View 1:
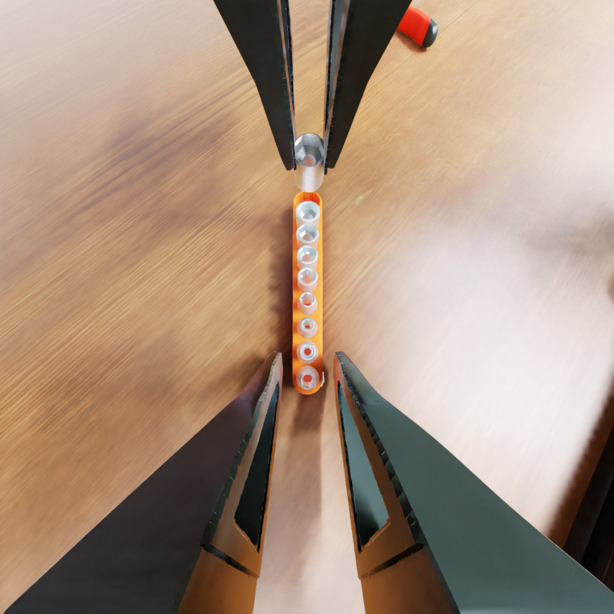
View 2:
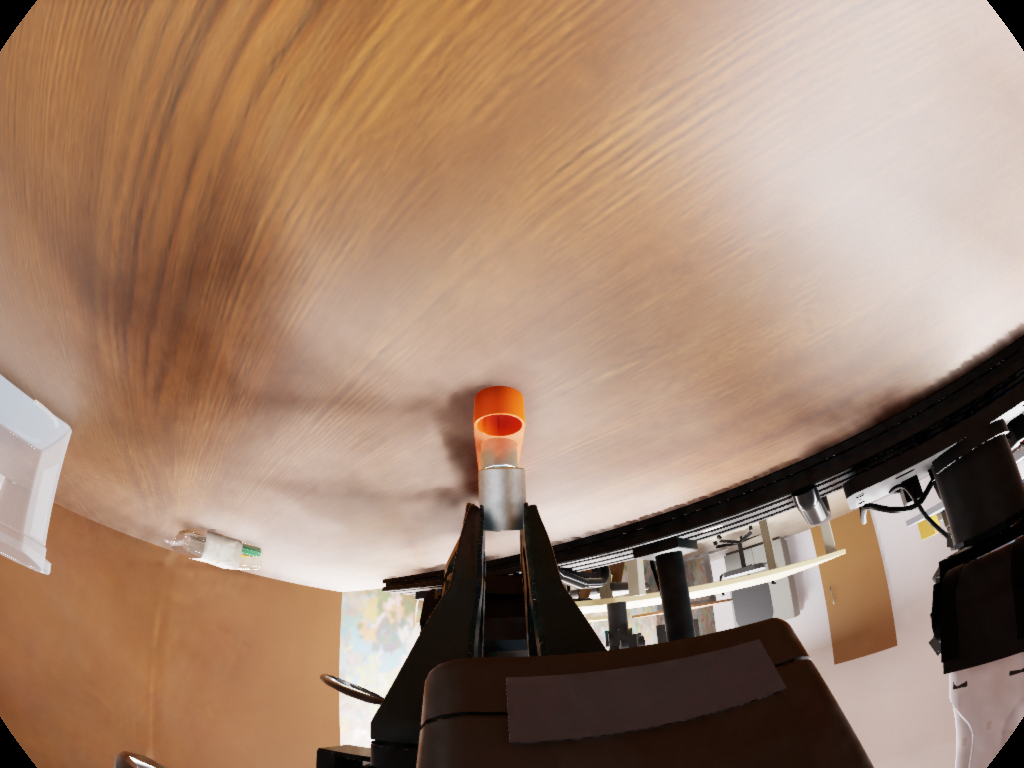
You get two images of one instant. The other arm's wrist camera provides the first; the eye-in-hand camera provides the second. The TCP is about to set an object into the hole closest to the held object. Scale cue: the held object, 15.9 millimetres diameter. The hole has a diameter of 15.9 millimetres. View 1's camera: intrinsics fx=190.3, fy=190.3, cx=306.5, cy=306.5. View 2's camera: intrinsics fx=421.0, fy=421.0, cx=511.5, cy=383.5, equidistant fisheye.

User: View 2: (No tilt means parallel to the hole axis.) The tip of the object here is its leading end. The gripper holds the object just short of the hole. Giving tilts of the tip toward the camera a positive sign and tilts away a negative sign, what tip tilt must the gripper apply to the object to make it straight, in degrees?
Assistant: -17.0°
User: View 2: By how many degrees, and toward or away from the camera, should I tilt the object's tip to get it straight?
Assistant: 17.0 degrees, away from the camera.
